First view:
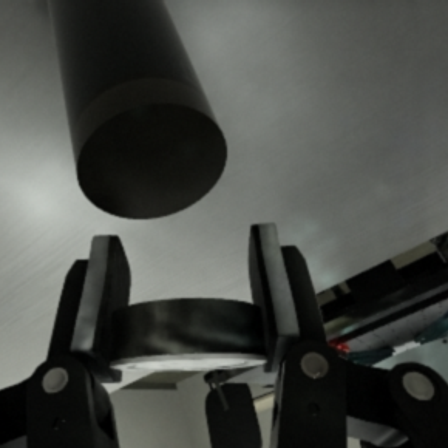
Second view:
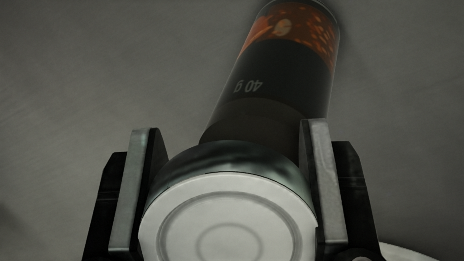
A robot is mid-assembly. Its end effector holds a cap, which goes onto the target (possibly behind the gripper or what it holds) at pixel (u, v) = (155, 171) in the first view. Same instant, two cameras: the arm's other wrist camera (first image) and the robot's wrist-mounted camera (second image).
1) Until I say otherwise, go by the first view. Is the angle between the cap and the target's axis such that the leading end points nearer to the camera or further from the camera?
Nearer

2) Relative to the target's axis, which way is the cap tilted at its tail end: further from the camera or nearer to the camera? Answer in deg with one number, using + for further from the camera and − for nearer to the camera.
9.3

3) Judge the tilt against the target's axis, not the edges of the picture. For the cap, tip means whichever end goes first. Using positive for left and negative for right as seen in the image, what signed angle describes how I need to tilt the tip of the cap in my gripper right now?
14.4°

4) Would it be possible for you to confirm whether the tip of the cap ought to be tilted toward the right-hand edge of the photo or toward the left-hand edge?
It ought to be tilted toward the left-hand edge.

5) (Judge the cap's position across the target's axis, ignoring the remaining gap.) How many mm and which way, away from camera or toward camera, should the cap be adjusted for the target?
18.3 mm toward the camera.

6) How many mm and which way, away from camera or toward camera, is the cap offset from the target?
18.3 mm away from the camera.

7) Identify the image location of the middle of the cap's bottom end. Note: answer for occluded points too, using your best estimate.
(187, 316)

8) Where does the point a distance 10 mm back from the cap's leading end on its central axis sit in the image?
(188, 354)

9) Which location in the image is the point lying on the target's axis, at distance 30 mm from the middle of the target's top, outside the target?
(183, 265)

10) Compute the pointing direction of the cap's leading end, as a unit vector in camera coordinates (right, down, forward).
[-0.04, -0.95, 0.30]

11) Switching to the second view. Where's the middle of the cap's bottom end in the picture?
(230, 210)

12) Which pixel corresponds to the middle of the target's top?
(256, 164)

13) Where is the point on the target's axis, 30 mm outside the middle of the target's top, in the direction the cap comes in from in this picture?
(233, 238)

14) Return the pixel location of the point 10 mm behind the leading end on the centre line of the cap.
(229, 239)

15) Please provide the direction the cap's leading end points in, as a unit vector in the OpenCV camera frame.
[0.02, -0.51, 0.86]

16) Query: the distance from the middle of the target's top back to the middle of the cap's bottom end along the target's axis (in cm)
3.53

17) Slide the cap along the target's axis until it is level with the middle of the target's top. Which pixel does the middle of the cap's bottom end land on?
(260, 120)

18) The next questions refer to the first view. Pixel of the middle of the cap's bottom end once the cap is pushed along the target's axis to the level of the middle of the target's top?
(158, 214)

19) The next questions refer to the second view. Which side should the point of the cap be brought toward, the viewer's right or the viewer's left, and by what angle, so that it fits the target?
The viewer's right, 11.0°

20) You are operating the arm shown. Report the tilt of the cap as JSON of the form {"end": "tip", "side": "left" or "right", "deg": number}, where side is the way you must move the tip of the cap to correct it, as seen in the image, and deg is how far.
{"end": "tip", "side": "right", "deg": 11.0}
